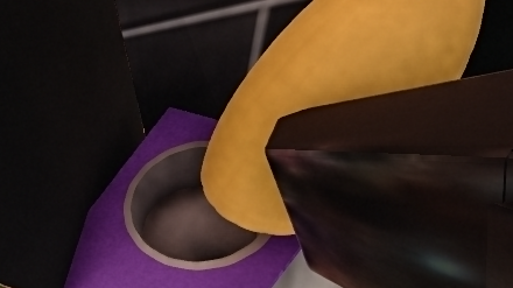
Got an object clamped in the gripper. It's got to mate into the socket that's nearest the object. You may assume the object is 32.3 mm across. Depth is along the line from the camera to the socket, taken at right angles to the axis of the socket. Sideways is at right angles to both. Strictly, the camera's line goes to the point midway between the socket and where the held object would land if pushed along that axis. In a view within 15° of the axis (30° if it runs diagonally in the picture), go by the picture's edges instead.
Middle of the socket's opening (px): (195, 200)
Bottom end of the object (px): (275, 172)
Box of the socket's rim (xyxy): [131, 146, 273, 261]
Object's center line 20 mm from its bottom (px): (317, 110)
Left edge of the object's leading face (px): (201, 166)
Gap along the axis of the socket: 3.4 mm
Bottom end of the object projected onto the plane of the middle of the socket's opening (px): (271, 180)
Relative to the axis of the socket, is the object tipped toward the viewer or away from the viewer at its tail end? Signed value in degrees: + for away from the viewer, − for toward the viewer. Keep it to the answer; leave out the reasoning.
-2
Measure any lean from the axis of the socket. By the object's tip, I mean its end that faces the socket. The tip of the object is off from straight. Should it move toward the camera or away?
toward
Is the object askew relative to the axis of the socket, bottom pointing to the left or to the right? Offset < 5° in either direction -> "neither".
Left
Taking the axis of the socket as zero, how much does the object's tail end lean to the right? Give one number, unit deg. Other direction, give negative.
6
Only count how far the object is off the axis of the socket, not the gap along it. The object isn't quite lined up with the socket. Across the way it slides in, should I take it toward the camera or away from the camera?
toward
